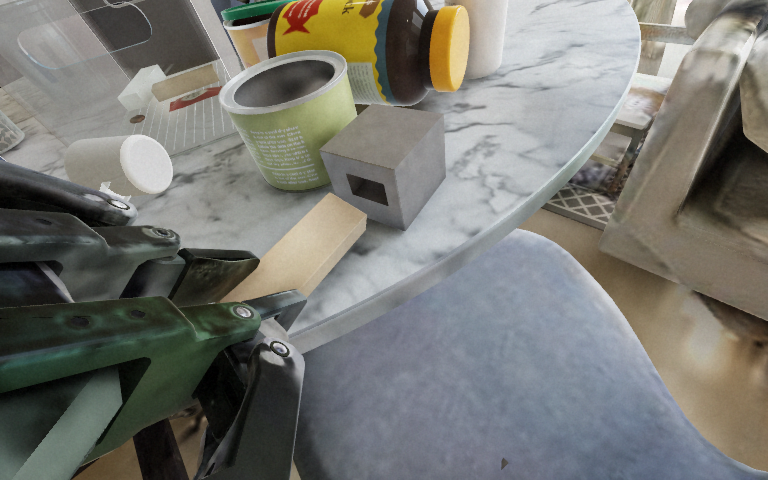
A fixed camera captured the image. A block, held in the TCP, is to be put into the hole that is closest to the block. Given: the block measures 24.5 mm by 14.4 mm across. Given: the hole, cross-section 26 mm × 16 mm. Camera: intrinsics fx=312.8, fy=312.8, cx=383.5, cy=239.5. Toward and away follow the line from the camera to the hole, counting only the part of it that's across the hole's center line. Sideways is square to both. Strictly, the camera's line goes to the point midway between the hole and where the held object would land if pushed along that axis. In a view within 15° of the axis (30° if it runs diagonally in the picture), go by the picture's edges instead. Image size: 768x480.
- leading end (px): (348, 210)
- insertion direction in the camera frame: [0.54, -0.70, 0.47]
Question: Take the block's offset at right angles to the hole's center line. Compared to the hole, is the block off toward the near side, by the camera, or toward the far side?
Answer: Toward the far side, 1.8 mm.
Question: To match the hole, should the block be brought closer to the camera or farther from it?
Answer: Closer
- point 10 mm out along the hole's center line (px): (356, 201)
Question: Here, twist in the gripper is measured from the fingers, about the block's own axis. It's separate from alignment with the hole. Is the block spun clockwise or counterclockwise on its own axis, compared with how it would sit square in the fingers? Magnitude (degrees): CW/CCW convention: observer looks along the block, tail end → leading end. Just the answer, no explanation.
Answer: counterclockwise, 2°
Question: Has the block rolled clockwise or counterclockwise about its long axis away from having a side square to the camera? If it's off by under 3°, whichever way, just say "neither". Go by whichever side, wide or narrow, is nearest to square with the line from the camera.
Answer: counterclockwise
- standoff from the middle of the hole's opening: 16.9 mm
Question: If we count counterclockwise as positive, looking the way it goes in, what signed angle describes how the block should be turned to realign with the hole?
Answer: 18°
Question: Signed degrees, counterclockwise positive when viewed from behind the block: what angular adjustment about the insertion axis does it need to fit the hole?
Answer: +18
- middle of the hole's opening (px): (367, 189)
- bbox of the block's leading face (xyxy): [329, 191, 367, 229]
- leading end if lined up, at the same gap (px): (349, 209)
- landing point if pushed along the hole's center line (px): (366, 191)
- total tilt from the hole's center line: 1°
